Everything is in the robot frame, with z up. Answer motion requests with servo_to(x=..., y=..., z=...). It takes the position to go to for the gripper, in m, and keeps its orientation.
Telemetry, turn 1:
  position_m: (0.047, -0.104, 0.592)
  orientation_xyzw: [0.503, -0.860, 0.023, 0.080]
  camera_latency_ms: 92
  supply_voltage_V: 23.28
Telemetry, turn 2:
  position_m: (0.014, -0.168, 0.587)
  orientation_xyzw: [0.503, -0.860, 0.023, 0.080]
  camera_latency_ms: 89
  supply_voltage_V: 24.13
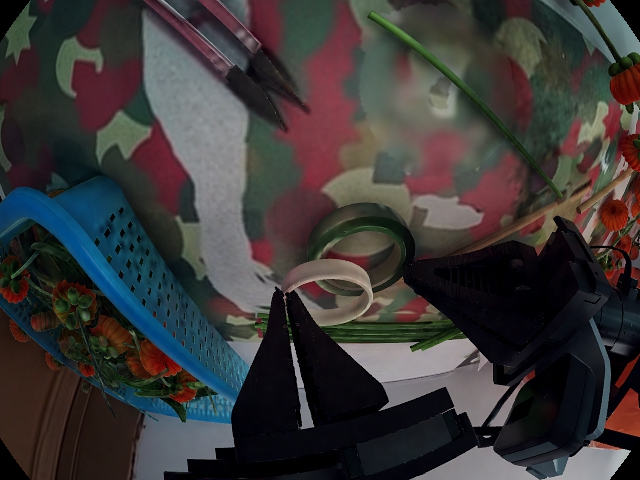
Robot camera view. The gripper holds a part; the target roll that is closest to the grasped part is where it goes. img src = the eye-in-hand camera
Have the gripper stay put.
servo_to(x=0.014, y=-0.168, z=0.587)
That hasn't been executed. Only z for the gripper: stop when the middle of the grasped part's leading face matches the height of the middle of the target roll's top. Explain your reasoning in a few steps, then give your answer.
Now at (0.014, -0.168, 0.587)
Move by (0.000, 0.000, -0.009)
x: 0.014 + 0.000 = 0.014
y: -0.168 + 0.000 = -0.168
z: 0.587 - 0.009 = 0.578
Final answer: servo_to(x=0.014, y=-0.168, z=0.578)
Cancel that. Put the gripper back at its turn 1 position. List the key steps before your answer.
Now at (0.014, -0.168, 0.587)
Move by (0.033, 0.064, 0.005)
x: 0.014 + 0.033 = 0.047
y: -0.168 + 0.064 = -0.104
z: 0.587 + 0.005 = 0.592
Final answer: servo_to(x=0.047, y=-0.104, z=0.592)
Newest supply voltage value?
24.13 V
